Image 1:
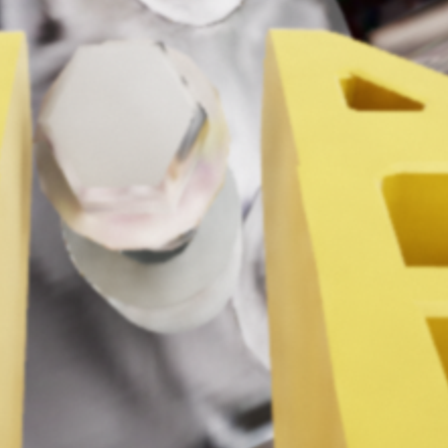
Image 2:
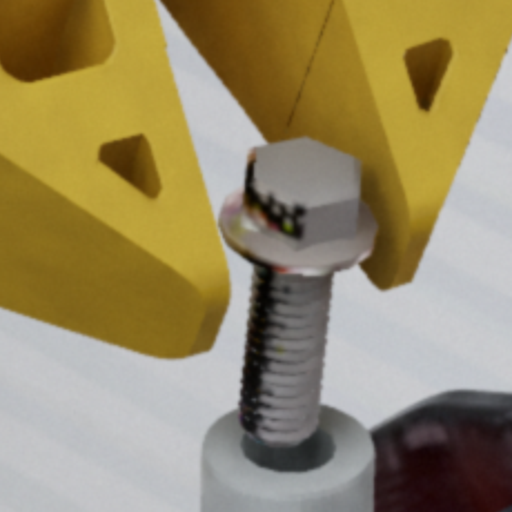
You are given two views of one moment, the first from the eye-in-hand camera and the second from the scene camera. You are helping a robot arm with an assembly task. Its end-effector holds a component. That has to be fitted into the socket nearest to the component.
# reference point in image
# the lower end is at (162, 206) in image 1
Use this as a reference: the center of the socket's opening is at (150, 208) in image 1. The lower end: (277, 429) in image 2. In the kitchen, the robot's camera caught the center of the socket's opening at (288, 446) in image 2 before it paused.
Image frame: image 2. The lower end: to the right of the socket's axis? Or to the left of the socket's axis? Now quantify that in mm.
1.0 mm left

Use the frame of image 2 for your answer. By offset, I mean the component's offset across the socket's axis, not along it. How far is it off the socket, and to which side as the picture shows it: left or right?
1.0 mm to the left

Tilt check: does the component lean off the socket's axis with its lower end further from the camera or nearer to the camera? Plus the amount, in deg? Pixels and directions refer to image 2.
1.8° further

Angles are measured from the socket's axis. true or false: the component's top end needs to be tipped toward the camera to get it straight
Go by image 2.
false

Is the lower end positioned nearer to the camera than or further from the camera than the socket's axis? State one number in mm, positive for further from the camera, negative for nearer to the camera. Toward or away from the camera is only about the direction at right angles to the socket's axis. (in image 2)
-0.4

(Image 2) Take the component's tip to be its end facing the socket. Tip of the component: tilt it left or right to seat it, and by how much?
Right by 3.1°
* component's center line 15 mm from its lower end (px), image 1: (143, 165)
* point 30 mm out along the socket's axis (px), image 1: (122, 140)
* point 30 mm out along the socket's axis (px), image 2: (294, 154)
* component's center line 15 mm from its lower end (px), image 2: (289, 288)
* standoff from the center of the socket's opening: 2.0 mm
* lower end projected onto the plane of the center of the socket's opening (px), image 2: (276, 448)
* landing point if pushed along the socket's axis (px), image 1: (163, 210)

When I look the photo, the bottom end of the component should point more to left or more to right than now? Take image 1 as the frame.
left
